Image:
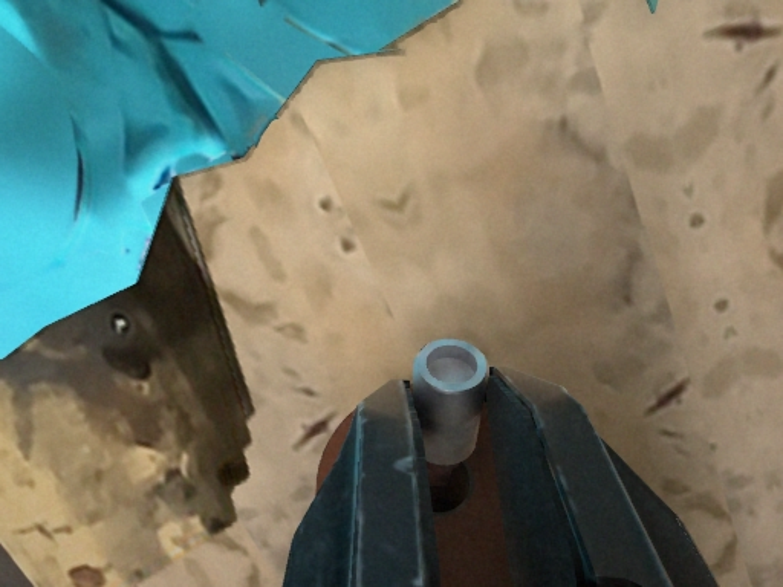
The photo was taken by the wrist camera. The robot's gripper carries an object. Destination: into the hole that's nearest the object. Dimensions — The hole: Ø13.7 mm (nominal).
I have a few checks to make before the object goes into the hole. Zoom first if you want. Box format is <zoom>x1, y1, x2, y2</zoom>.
<zoom>300, 317, 570, 587</zoom>
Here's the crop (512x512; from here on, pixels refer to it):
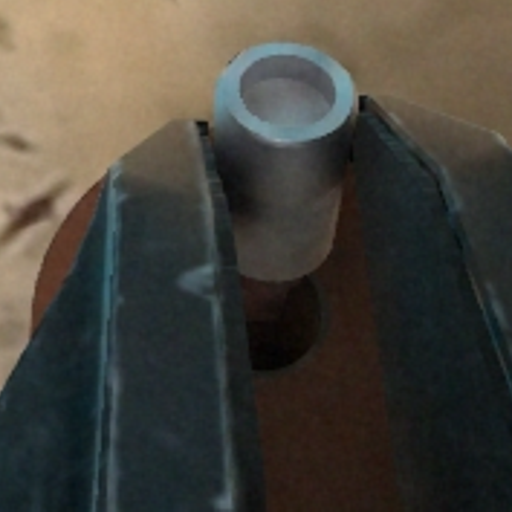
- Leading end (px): [258, 318]
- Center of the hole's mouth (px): [259, 310]
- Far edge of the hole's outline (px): [265, 254]
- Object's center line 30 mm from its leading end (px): [282, 129]
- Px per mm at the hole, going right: 9.3
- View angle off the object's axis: 31°
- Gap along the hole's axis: 6.3 mm
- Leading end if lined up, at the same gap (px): [262, 281]
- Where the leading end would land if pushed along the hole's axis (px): [256, 346]
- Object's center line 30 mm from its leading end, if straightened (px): [276, 151]
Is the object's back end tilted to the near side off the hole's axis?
No
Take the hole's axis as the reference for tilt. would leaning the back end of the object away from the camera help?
no
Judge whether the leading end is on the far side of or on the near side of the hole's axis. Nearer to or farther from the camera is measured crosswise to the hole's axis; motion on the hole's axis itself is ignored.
Near side
